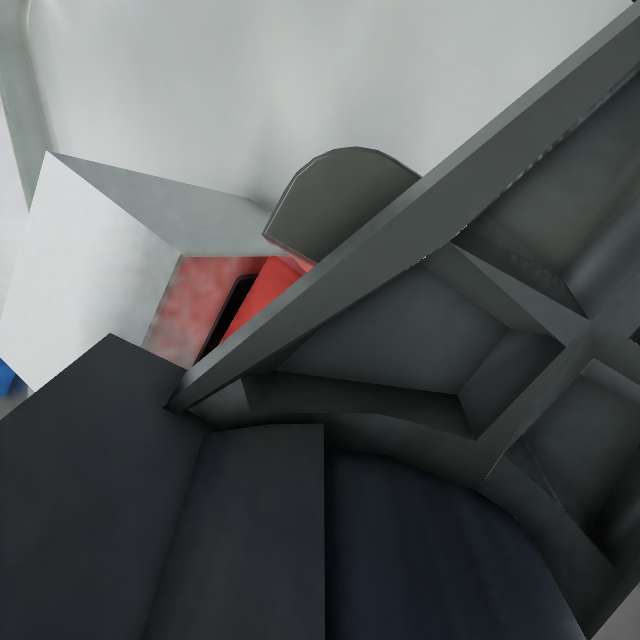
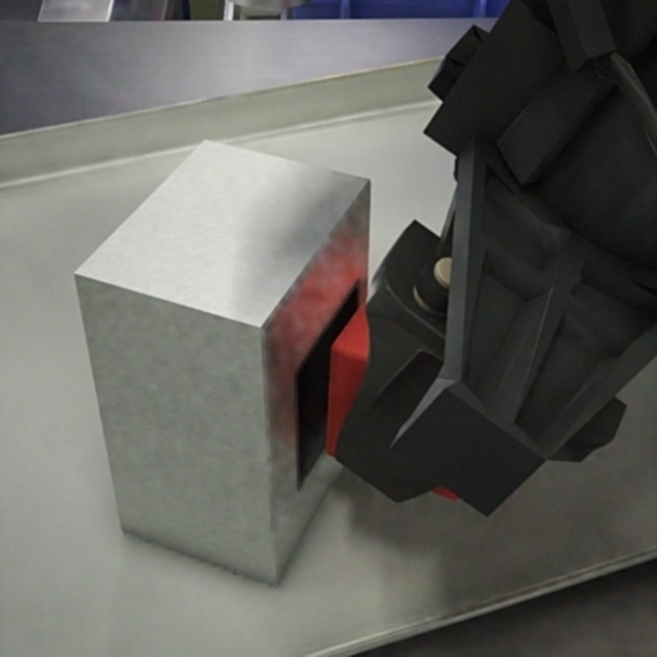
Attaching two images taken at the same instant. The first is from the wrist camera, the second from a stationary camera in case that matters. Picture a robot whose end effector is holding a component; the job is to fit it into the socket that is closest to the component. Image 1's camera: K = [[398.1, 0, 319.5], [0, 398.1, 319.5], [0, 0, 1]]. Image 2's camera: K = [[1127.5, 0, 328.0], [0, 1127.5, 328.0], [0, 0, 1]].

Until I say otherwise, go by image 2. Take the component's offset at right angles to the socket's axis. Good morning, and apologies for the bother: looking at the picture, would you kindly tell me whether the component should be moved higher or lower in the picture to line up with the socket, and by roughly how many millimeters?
Lower, by 7.6 mm

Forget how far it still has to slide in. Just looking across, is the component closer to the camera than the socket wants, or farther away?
farther away

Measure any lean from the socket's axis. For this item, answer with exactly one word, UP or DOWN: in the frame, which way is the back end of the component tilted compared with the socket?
DOWN

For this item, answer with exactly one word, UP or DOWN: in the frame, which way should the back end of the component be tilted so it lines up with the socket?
UP
